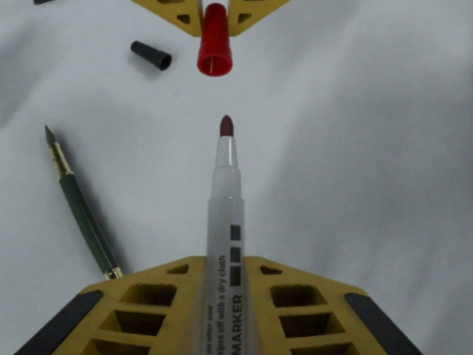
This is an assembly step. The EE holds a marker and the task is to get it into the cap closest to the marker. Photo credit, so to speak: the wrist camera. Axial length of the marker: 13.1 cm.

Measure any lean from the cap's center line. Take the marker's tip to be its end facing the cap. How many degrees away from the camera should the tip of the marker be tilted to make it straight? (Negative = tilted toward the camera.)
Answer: 7°
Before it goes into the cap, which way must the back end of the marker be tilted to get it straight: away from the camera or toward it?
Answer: The back end must be tilted 7° toward the camera.
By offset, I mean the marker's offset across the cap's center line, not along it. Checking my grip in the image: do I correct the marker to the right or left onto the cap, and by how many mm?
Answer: Left, 4.4 mm
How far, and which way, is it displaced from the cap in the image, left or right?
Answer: 4.4 mm right
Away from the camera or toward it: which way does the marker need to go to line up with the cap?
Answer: away
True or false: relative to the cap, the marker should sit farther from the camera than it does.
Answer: True
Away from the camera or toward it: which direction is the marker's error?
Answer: Toward the camera.
